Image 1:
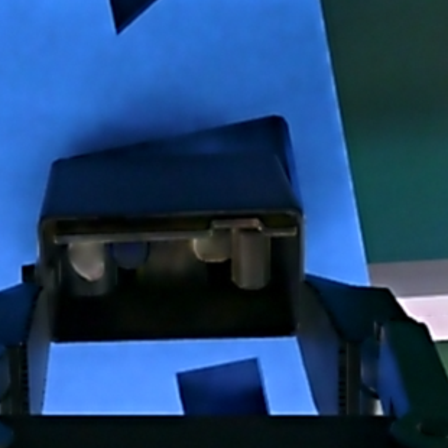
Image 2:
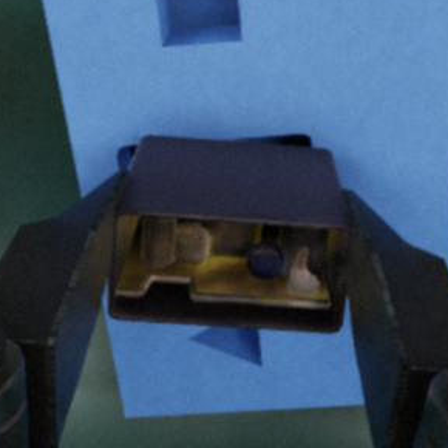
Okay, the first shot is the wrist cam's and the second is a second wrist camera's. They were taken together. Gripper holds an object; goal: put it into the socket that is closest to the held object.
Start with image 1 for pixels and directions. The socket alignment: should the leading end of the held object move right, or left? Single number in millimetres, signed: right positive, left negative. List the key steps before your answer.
Leading end at (165, 210), socket at (182, 196)
Gap along the axis ≈ 2.7 mm
Pushed straight in, it lands at (164, 207)
Its miss has a component of 17.6 px left
Scale that way ≈ 4.53 px/mm
Offset = 17.6 / 4.53 = 3.9 mm
So: 3.9

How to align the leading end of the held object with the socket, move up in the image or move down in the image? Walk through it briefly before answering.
Leading end at (165, 210), socket at (182, 196)
Gap along the axis ≈ 2.7 mm
Pushed straight in, it lands at (164, 207)
Its miss has a component of 10.9 px down in the image
Scale that way ≈ 4.4 px/mm
Offset = 10.9 / 4.4 = 2.5 mm
So: Up

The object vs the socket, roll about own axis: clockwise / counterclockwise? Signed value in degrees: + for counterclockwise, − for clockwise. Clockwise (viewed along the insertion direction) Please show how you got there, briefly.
Across its leading end, its midline runs from (52, 214) to (279, 207)
Matched to the socket, that would run from (54, 232) to (277, 189)
So it's rolled about 10° clockwise
So: -10

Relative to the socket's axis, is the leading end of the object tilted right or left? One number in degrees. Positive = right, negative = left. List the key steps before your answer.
Leading end at (165, 210)
30 mm back along its center line: (170, 258)
If it were straight, that would be at (172, 249)
The difference has a component of 2.5 px left
At about 5.16 px/mm, that's 2.5 / 5.16 = 0.5 mm
Its back end leans asin(0.5 / 30) = 1° that way, so its leading end points right
So: 1

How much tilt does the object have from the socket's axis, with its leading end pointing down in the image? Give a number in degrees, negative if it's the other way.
-4

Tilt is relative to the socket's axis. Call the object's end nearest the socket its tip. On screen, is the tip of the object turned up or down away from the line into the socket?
up

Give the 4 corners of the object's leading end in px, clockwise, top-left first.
(49, 156), (279, 149), (279, 263), (55, 270)

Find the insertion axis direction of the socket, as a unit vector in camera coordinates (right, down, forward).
[0.02, -0.19, 0.98]

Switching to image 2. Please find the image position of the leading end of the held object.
(233, 185)

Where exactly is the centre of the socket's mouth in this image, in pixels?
(218, 187)

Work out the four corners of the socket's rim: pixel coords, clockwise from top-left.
(115, 146), (312, 133), (317, 225), (130, 237)

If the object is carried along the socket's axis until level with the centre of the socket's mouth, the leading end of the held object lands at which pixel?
(234, 180)
